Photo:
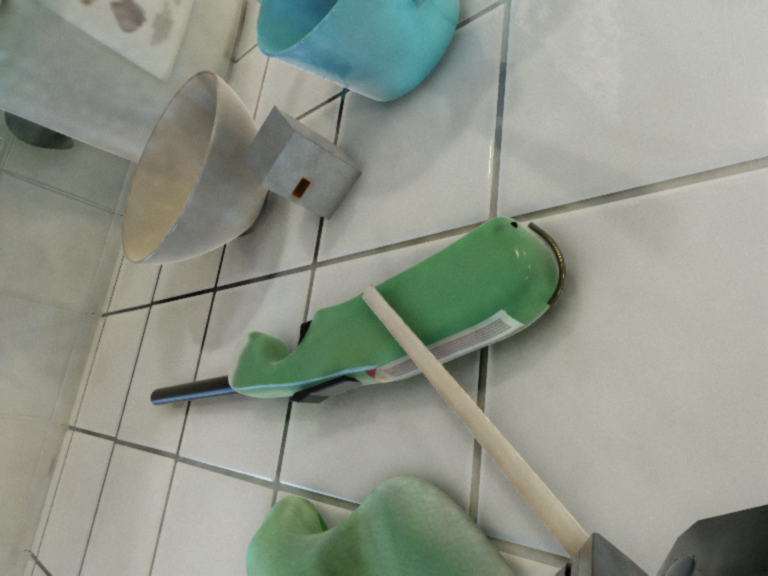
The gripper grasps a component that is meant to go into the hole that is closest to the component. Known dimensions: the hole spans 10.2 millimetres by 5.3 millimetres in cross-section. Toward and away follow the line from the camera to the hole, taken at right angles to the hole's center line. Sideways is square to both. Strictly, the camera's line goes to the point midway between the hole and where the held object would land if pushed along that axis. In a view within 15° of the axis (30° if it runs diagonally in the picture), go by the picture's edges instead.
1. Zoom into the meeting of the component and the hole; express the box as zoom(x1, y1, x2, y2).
zoom(210, 160, 420, 370)
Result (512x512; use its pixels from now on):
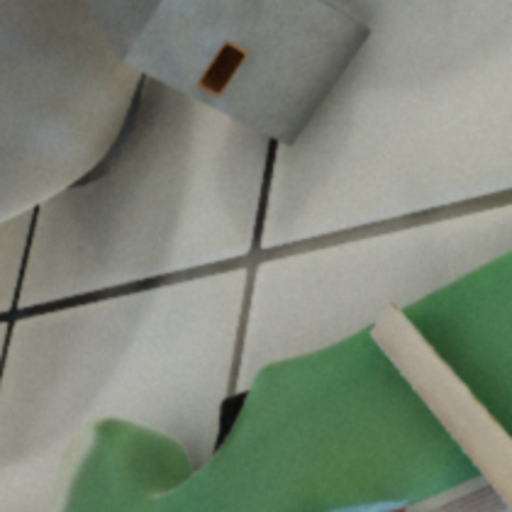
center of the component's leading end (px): x=382, y=319
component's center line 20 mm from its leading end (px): x=437, y=385

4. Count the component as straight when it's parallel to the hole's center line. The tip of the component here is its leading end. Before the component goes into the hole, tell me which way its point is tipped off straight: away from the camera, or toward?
Away

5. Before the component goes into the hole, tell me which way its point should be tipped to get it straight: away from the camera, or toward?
Toward
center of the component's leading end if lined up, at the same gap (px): x=392, y=312
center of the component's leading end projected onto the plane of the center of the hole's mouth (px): x=214, y=74
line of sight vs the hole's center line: 32 deg

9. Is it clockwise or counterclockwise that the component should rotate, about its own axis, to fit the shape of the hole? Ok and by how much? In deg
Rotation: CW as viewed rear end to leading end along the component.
1 deg clockwise
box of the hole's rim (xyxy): [199, 43, 246, 93]
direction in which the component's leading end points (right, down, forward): [-0.43, -0.48, 0.76]
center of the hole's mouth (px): x=222, y=68
